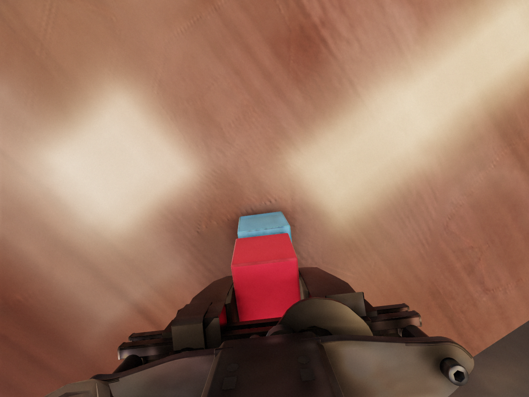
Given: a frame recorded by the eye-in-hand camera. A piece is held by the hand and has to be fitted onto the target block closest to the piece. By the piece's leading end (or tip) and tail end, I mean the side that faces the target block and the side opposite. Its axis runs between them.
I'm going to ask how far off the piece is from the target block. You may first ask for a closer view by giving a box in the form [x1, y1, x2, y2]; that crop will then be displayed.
[170, 190, 370, 390]
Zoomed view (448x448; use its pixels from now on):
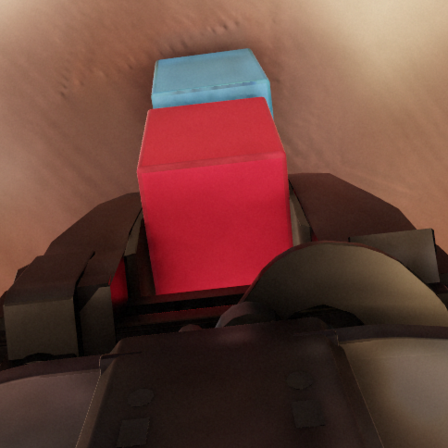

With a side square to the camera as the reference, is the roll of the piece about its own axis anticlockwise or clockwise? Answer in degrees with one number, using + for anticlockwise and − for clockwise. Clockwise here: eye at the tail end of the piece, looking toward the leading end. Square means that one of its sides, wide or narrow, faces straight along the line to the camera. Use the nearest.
2.0

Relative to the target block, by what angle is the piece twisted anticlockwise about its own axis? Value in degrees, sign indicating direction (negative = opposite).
-1.1

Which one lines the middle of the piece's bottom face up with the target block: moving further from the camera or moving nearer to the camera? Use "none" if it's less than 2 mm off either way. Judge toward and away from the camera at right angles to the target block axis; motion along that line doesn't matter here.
nearer

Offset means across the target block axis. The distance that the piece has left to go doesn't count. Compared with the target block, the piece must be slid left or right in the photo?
Right

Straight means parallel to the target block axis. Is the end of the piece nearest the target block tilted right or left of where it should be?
right

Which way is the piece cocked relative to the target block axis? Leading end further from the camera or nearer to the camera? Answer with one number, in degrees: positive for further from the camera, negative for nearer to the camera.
-0.2
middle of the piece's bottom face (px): (219, 214)
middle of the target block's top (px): (225, 197)
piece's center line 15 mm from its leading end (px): (222, 252)
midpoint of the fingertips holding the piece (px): (221, 229)
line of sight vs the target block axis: 31.4 deg
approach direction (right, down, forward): [-0.07, -0.23, 0.97]
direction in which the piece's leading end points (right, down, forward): [-0.03, -0.24, 0.97]
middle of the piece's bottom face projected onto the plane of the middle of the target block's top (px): (219, 211)
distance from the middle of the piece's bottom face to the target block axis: 4.0 mm
